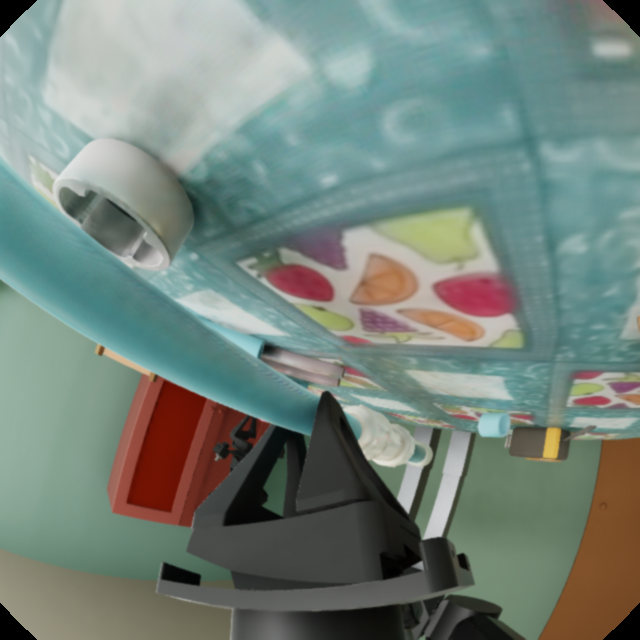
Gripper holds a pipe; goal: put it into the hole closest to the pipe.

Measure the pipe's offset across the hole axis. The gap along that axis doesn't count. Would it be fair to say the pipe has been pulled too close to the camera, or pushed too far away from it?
pulled
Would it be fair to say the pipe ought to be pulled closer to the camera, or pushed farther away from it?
pushed
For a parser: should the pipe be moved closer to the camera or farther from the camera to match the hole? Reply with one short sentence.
It should be moved farther from the camera.
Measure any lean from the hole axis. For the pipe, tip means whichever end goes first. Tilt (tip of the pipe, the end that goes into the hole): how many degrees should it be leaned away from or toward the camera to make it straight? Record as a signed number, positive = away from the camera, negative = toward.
-7°
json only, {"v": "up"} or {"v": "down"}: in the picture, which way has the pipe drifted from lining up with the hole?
{"v": "down"}
